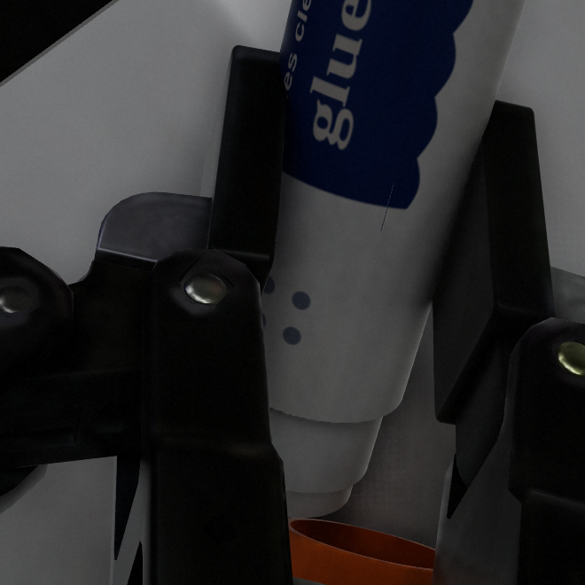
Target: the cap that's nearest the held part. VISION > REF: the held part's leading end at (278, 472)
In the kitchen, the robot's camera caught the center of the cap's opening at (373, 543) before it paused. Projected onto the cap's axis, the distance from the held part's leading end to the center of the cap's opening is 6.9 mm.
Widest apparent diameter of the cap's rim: 172 px
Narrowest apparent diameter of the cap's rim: 26 px
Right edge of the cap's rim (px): (457, 564)
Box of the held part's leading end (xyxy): [206, 432, 350, 517]
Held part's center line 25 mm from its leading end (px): (320, 319)
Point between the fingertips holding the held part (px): (363, 129)
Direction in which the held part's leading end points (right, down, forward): [-0.21, 0.88, 0.43]
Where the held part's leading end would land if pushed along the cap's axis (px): (268, 520)
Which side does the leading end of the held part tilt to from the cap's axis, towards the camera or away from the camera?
Away
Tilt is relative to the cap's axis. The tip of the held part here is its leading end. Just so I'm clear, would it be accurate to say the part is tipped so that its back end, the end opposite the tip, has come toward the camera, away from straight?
Yes
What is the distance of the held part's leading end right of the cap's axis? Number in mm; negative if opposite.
-15.3
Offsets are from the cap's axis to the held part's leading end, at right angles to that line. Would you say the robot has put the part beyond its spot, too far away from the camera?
No
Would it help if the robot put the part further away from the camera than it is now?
Yes
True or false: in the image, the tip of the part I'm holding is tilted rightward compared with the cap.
False
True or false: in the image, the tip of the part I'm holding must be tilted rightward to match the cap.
True
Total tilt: 25.3°
